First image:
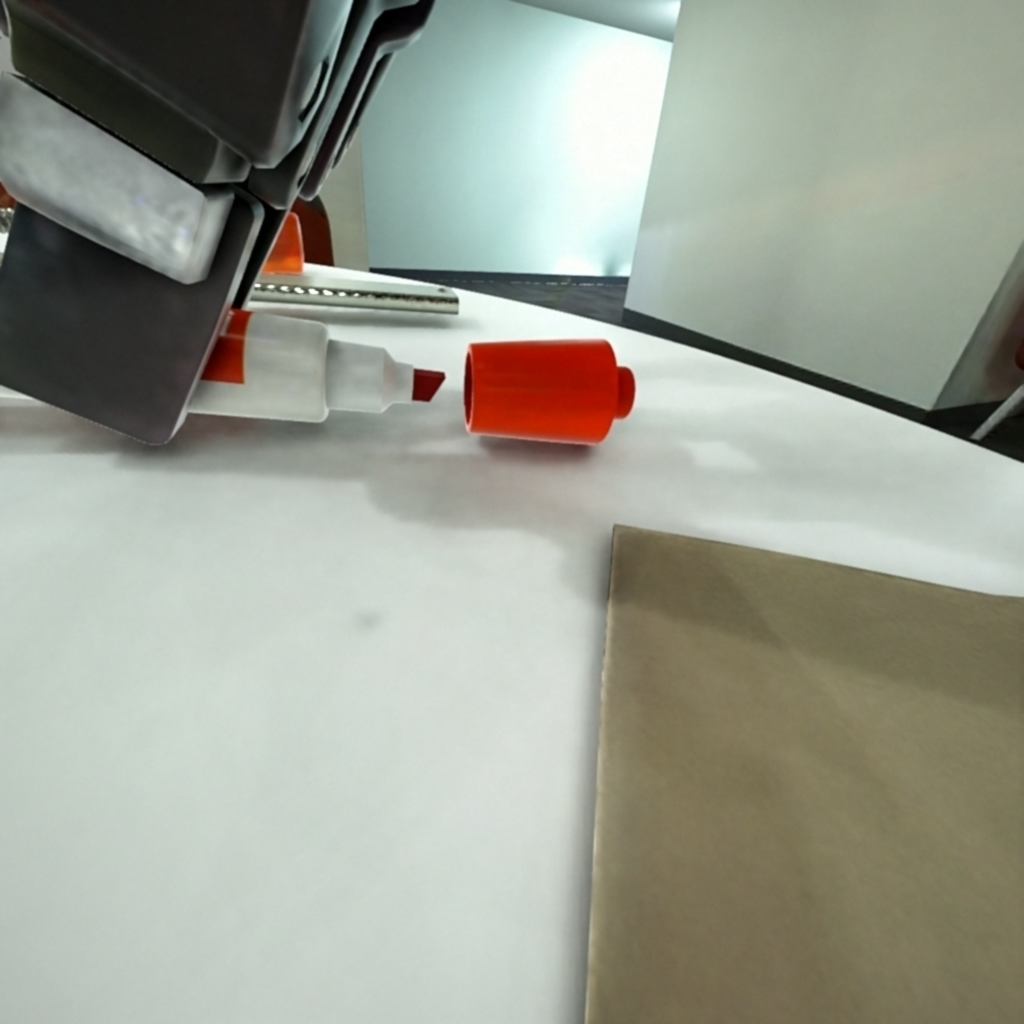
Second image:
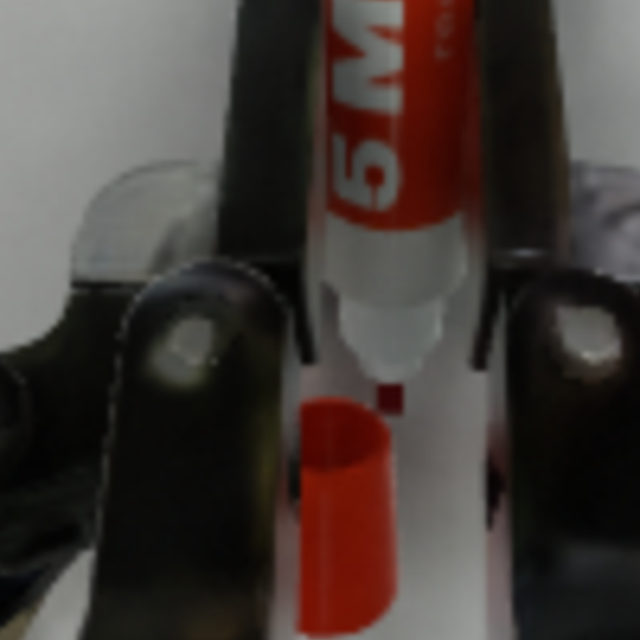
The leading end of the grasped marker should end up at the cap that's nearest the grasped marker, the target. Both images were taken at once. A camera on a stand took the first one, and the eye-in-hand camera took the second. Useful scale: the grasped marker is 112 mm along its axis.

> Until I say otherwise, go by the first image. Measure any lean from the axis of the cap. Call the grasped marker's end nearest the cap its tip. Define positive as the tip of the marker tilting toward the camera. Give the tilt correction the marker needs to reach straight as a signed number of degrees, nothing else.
3

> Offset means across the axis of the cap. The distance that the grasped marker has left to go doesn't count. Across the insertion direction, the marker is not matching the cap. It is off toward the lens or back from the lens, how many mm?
Back from the lens, 7 mm.

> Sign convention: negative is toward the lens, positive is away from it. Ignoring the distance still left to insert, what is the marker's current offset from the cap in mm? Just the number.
7

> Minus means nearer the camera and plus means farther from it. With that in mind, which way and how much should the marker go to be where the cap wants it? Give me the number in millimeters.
-7 mm

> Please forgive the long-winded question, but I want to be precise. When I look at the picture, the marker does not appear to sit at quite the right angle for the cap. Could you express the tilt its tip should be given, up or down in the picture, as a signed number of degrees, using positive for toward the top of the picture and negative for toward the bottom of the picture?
+5°

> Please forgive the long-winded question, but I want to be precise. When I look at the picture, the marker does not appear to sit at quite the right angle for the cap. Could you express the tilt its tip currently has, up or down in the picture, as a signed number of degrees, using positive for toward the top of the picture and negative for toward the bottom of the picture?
-5°

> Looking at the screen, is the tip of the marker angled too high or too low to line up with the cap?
Too low

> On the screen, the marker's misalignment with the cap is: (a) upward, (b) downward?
(a) upward
